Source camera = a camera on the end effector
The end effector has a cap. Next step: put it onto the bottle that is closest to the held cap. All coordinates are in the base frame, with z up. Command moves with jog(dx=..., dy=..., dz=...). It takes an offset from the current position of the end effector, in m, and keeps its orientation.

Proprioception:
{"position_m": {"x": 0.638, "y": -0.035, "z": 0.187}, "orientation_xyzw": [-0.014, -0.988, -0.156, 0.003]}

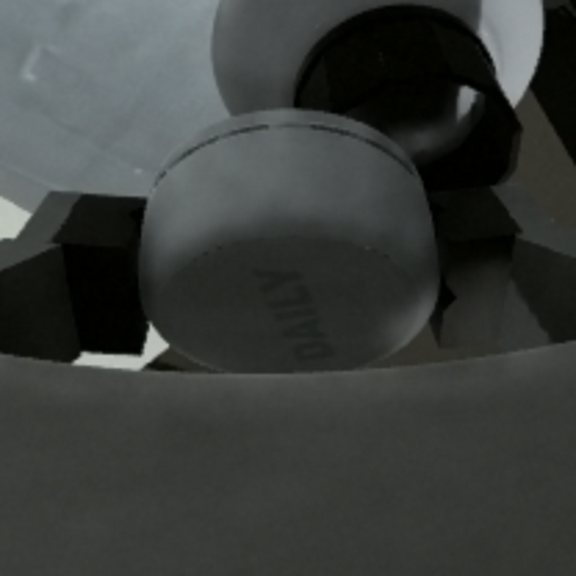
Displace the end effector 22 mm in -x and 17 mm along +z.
jog(dx=-0.022, dy=0.000, dz=0.017)
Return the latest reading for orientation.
[-0.014, -0.988, -0.156, 0.003]
